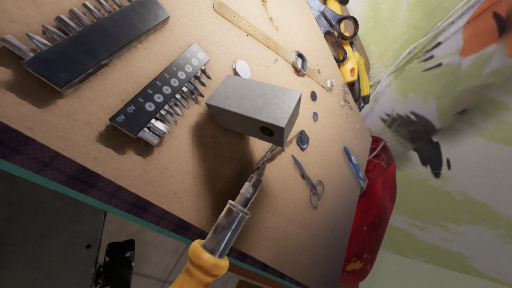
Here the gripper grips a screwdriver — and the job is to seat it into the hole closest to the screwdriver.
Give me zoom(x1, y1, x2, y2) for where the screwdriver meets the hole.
zoom(210, 120, 330, 240)
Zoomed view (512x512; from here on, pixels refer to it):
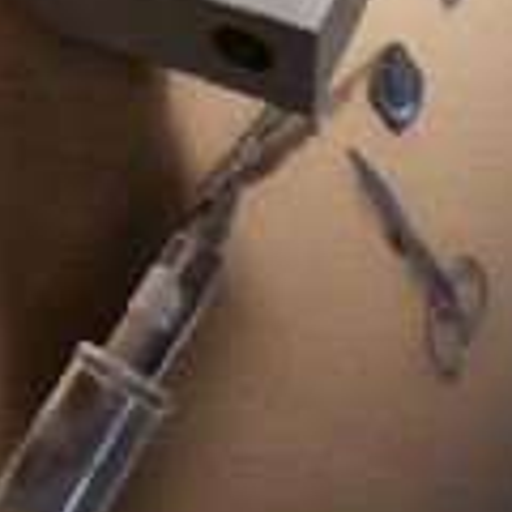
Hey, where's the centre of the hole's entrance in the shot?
[242, 49]
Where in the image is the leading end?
[242, 179]
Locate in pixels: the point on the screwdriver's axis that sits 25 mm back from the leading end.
[170, 299]
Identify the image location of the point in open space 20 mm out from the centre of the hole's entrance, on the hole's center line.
[190, 144]
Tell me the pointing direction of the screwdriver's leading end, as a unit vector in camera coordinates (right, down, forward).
[0.52, -0.80, 0.30]
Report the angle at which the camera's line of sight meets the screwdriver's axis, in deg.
76
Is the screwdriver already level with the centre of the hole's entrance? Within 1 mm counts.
No
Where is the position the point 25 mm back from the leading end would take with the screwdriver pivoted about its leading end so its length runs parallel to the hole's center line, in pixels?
[180, 303]
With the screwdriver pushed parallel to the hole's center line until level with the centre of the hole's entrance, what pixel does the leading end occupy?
[274, 115]
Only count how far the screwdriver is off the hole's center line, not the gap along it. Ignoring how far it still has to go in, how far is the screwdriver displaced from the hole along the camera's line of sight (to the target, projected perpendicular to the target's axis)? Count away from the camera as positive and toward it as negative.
+16.9 mm
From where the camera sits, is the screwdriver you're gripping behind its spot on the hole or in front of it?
Behind
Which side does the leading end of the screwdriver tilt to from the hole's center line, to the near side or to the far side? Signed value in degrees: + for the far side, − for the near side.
-7
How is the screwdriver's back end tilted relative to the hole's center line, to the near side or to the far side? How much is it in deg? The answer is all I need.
7 deg to the far side
